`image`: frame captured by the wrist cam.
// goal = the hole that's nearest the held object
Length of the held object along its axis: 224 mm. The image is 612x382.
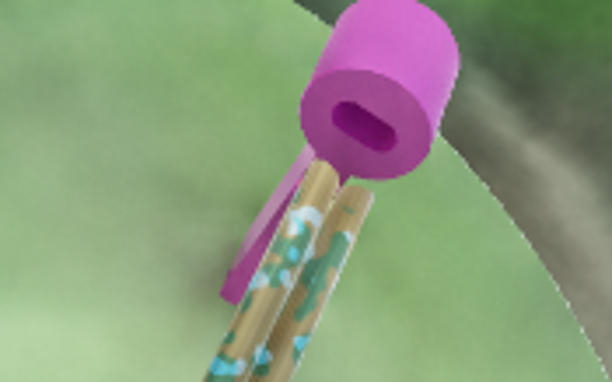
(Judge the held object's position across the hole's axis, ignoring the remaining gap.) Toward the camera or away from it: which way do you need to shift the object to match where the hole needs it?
Away

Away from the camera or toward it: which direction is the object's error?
Toward the camera.

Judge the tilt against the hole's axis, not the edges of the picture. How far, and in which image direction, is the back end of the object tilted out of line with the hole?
2.4° to the left

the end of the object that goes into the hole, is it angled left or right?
right

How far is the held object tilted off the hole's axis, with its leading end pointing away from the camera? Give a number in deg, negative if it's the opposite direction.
-9.1

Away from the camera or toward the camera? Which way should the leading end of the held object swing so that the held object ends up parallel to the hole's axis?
Away
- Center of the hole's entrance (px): [364, 127]
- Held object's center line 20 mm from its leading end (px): [303, 262]
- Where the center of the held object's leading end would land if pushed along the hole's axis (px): [374, 103]
